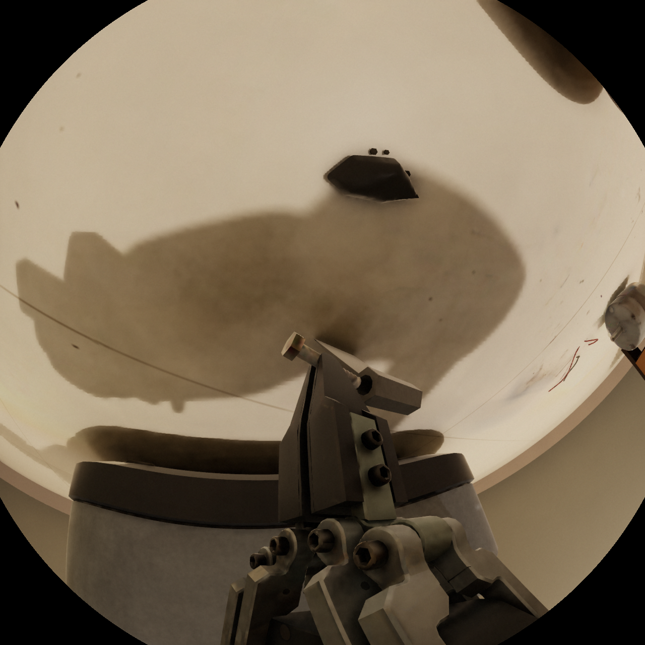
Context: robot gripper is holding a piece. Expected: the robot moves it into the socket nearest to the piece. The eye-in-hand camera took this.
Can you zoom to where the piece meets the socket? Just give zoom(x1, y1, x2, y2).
zoom(290, 330, 390, 430)
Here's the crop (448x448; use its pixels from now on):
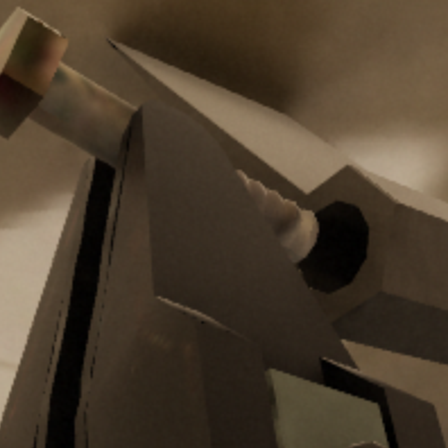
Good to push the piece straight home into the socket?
Not yet. Tilt the piece's tail end 10° down in the image and 12° closer to the camera, pivoting on its leading end. Then guide it straight in.
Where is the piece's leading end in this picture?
[301, 240]
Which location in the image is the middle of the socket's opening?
[333, 246]
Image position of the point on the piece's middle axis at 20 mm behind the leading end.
[125, 138]
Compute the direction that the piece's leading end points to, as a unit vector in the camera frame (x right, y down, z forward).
[0.81, 0.52, 0.27]
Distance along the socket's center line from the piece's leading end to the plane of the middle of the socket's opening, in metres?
0.0040 m
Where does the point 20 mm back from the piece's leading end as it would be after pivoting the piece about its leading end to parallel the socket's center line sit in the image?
[129, 181]
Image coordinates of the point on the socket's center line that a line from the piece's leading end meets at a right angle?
[303, 237]
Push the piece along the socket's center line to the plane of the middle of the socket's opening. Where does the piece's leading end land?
[331, 250]
